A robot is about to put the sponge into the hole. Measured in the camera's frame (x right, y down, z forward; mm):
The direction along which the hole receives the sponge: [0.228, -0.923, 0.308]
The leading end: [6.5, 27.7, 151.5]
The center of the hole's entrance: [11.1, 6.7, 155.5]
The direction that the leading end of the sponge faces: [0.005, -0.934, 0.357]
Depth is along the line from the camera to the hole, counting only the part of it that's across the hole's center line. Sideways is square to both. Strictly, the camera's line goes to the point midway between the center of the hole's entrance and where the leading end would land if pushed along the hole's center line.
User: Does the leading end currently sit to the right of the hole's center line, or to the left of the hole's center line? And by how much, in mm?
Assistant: 0 mm
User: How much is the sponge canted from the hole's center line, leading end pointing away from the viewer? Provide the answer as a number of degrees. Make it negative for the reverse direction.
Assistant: 2
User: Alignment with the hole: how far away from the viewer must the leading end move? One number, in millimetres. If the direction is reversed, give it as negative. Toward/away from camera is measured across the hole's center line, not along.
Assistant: -3
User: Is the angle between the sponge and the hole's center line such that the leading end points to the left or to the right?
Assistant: Left
